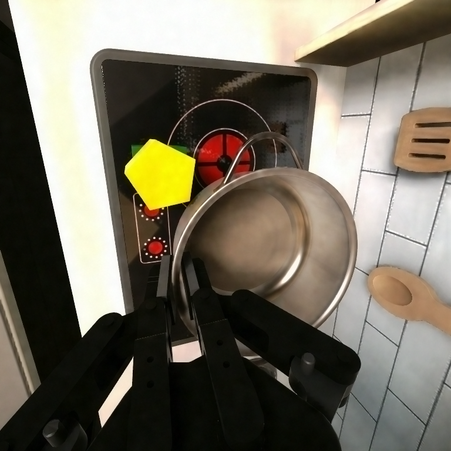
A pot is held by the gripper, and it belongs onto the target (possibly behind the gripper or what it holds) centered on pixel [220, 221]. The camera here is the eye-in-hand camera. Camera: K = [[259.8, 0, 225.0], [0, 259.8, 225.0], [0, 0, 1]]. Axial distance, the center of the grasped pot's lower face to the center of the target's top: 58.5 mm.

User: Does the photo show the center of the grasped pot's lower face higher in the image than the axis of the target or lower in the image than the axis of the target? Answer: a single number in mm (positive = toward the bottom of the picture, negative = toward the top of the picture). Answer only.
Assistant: 0
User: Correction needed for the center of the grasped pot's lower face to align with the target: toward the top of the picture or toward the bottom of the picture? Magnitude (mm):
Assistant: 0 mm
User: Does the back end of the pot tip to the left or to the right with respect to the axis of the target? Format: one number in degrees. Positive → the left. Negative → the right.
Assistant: 2.3
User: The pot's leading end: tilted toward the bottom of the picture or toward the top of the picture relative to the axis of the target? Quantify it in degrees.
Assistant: 2.7 degrees down
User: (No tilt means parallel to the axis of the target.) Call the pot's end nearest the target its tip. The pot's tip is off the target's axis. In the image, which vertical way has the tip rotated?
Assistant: Down
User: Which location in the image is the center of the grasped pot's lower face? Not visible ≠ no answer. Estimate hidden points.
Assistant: [243, 242]
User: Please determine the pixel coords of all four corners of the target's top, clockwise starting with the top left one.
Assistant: [99, 58], [312, 76], [289, 313], [139, 350]
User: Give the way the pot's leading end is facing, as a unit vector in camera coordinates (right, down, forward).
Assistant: [-0.29, -0.26, 0.92]
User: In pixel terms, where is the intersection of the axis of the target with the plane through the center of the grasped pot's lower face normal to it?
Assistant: [244, 242]
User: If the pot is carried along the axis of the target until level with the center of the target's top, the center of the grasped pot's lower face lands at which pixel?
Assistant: [220, 221]
